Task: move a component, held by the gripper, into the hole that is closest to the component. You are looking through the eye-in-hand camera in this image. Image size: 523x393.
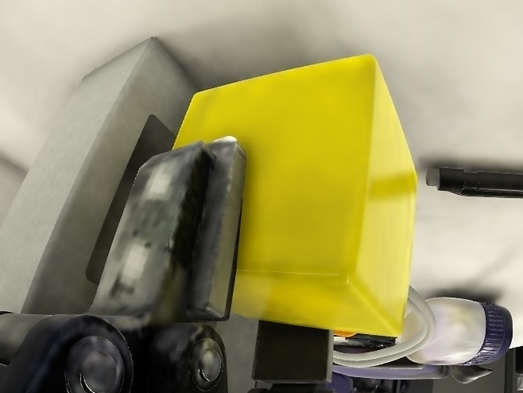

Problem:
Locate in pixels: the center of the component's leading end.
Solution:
(219, 213)
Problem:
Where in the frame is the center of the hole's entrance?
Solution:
(181, 233)
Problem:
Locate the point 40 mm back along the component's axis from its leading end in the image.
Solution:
(356, 210)
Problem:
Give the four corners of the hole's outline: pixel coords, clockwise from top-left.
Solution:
(150, 111), (244, 204), (212, 341), (83, 277)
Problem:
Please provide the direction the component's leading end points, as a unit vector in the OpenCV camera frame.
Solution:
[-0.80, 0.02, 0.59]
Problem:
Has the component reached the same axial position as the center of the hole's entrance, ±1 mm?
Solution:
No
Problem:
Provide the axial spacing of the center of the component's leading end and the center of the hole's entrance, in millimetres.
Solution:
10.3 mm
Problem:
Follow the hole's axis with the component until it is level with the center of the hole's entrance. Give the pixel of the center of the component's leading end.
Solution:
(191, 216)
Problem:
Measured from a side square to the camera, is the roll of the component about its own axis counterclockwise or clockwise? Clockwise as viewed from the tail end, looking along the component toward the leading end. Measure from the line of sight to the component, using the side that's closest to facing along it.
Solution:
Clockwise
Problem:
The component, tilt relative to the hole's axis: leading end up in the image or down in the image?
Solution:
Up
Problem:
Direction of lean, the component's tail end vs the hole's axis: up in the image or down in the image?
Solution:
Down
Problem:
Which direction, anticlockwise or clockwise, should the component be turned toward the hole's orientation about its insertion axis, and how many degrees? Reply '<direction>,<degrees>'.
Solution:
clockwise,4
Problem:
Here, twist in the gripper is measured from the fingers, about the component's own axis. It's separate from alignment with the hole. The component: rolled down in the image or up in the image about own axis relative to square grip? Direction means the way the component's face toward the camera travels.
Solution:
Down
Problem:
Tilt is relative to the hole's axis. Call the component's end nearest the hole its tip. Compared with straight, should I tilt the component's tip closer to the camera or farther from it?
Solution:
Closer to the camera.
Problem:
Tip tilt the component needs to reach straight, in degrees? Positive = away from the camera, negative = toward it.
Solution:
-2°
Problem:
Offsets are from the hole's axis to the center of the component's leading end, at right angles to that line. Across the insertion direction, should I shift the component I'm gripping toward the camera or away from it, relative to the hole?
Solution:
I should shift it toward the camera.
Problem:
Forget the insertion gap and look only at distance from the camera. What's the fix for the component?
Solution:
Move it toward the camera.
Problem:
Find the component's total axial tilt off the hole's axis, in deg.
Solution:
6°
